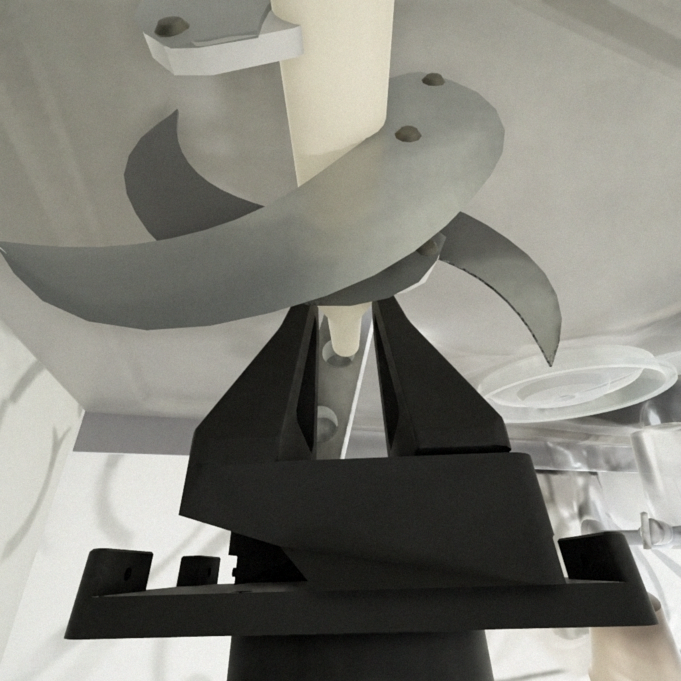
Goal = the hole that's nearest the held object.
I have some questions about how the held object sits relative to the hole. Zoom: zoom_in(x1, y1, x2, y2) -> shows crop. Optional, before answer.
zoom_in(280, 260, 420, 400)
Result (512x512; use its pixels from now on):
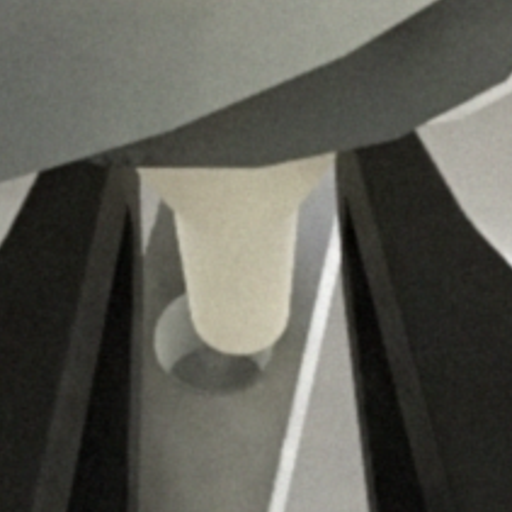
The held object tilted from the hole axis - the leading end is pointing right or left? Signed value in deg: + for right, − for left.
+1.3
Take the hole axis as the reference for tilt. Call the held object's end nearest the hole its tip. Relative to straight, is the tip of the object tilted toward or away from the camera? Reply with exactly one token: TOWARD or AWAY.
TOWARD
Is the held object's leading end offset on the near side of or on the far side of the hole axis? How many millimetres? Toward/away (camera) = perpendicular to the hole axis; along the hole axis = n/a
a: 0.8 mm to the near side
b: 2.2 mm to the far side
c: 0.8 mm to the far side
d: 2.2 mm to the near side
b
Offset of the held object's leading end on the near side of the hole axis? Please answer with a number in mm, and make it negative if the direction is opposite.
-2.2
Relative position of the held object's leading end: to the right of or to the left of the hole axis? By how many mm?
3.3 mm right
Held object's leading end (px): [240, 312]
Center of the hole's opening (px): [213, 339]
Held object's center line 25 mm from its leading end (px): [235, 193]
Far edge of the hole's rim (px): [213, 286]
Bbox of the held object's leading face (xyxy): [192, 272, 288, 354]
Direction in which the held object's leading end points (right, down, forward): [0.03, 0.53, 0.85]
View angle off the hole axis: 26.3°
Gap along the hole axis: 3.0 mm
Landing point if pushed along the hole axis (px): [239, 323]
